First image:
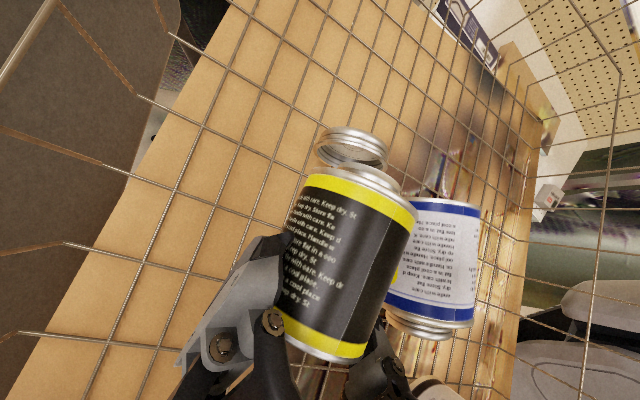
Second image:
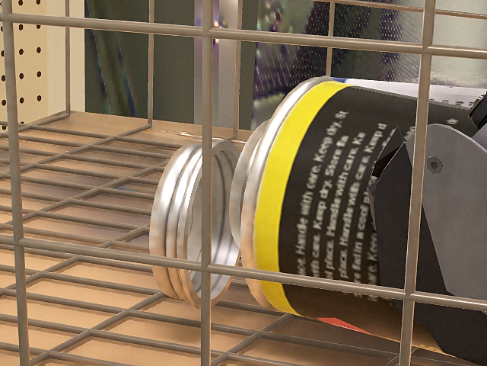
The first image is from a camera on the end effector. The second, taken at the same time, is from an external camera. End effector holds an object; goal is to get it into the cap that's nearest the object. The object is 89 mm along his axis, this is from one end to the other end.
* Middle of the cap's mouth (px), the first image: (349, 161)
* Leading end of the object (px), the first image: (368, 179)
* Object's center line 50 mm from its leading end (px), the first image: (334, 255)
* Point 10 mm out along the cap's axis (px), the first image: (344, 175)
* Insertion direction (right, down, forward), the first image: [0.29, -0.94, 0.16]
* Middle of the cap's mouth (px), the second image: (217, 225)
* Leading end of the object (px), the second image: (263, 186)
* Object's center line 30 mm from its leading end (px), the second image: (356, 207)
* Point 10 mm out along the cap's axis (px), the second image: (249, 229)
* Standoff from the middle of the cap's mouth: 9.7 mm
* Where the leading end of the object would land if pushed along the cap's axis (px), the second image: (232, 181)
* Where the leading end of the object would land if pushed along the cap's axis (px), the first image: (372, 164)
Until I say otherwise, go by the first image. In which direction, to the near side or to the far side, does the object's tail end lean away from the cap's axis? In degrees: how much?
Near side, 1°
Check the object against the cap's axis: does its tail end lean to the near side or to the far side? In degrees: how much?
Near side, 1°
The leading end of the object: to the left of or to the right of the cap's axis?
Right
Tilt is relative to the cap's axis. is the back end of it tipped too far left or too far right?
left
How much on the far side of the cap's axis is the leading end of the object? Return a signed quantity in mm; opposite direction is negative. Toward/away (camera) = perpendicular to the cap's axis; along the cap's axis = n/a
-3.7
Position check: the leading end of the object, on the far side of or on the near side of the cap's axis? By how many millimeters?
Near side, 3.7 mm
